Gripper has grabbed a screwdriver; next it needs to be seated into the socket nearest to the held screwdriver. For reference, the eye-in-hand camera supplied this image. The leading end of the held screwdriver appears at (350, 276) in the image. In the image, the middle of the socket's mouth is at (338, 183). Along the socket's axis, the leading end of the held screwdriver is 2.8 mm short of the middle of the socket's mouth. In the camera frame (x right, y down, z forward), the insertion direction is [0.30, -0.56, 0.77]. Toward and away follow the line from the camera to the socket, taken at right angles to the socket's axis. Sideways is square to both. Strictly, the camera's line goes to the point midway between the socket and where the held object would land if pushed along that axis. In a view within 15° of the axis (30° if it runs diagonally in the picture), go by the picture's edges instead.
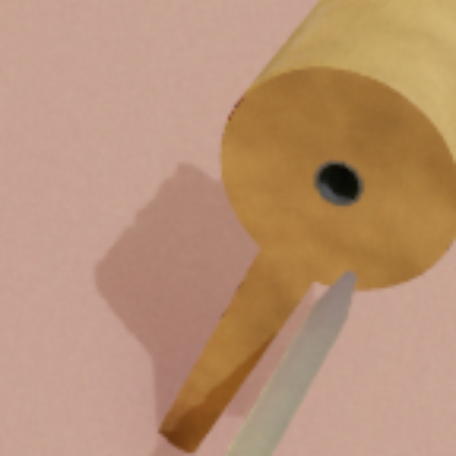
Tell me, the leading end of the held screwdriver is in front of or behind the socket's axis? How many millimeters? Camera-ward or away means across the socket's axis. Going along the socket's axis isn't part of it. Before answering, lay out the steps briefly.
Leading end at (350, 276), socket at (338, 183)
Gap along the axis ≈ 2.8 mm
Pushed straight in, it lands at (357, 264)
Its miss has a component of 58.8 px away from the viewer
Scale that way ≈ 7.09 px/mm
Offset = 58.8 / 7.09 = 8.3 mm
=> 8.3 mm behind

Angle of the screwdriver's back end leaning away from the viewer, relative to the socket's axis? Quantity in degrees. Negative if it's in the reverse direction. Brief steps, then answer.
Leading end at (350, 276)
30 mm back along its center line: (263, 430)
If it were straight, that would be at (260, 432)
The difference has a component of 3.4 px toward the viewer
At about 7.22 px/mm, that's 3.4 / 7.22 = 0.5 mm
Its back end leans asin(0.5 / 30) = 1° that way, so its leading end points away from the viewer
=> -1

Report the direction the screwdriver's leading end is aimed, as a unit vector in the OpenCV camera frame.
[0.29, -0.55, 0.78]

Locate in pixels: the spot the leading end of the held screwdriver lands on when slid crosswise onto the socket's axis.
(331, 195)
